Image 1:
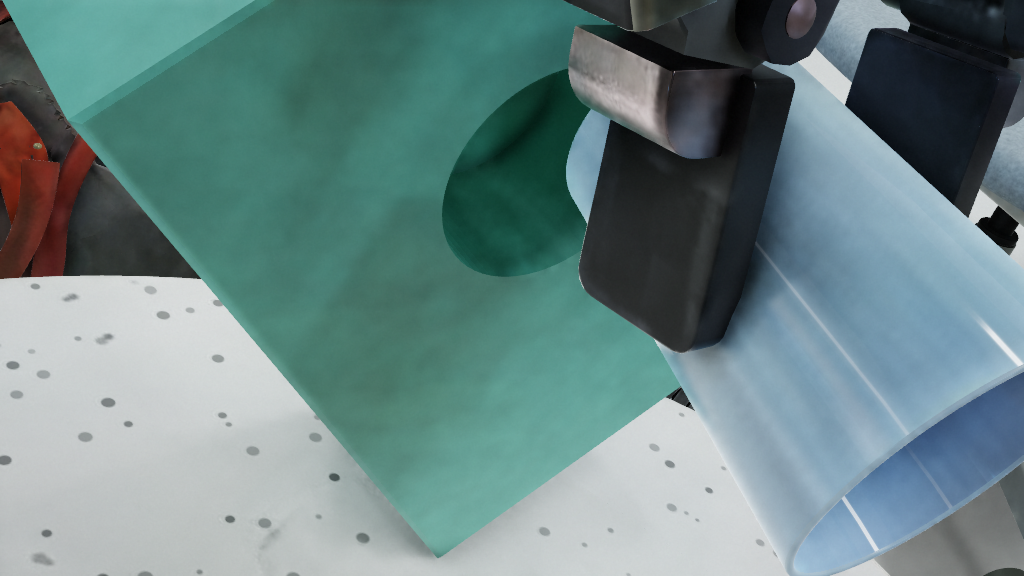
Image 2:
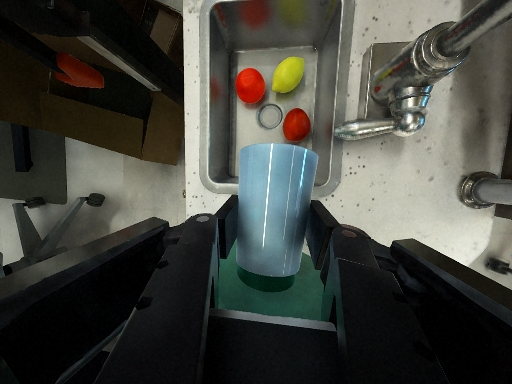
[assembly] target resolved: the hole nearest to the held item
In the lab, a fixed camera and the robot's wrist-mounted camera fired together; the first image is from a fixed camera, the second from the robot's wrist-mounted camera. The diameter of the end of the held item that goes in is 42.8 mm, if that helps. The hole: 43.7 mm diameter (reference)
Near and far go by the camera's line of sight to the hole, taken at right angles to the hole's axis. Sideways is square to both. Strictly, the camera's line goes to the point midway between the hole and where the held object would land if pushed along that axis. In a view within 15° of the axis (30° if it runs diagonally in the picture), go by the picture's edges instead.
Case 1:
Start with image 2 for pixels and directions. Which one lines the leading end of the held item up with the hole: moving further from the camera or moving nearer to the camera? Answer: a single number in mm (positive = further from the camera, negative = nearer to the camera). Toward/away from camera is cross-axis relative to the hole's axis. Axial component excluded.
23.4

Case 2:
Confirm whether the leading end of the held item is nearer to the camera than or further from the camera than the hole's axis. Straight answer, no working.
Nearer

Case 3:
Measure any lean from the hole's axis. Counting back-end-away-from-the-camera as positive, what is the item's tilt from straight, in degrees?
9 degrees

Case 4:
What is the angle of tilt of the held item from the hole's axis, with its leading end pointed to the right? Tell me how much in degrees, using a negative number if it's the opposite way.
1

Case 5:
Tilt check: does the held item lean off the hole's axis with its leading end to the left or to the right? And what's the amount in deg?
Right, 1°
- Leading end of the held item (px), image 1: (672, 121)
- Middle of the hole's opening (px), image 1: (554, 176)
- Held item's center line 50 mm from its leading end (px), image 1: (872, 372)
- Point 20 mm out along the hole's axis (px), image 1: (618, 245)
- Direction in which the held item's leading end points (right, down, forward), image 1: [-0.47, -0.73, 0.50]
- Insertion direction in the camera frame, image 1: [-0.51, -0.61, 0.60]
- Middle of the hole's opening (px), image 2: (265, 272)
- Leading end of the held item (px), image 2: (267, 263)
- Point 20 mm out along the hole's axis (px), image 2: (268, 246)
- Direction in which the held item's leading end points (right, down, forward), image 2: [-0.11, 0.99, -0.06]
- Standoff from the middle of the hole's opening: 19.8 mm
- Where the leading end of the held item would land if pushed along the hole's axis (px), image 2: (263, 293)
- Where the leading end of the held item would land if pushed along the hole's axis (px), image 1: (600, 56)

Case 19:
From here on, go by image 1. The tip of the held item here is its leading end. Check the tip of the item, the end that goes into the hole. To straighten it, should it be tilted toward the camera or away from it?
Away from it

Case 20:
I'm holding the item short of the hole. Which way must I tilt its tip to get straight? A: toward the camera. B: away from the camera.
B

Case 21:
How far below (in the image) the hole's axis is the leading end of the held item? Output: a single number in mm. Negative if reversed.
-19.6
